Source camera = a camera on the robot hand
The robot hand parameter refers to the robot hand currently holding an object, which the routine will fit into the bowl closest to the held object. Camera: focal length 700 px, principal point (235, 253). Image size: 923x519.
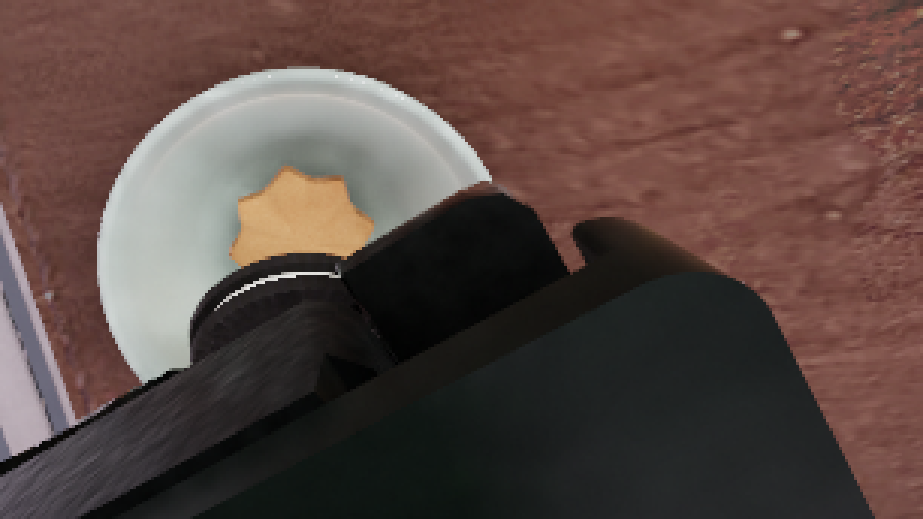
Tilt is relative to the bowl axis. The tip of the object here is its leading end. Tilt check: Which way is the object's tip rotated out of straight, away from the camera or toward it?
The tip is rotated 23.3° toward the camera.

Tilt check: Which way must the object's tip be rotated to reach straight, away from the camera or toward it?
The tip must be rotated 23.3° away from the camera.

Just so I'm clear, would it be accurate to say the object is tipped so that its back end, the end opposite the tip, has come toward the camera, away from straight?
No

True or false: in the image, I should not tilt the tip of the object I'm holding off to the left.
True

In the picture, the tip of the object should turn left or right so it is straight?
right
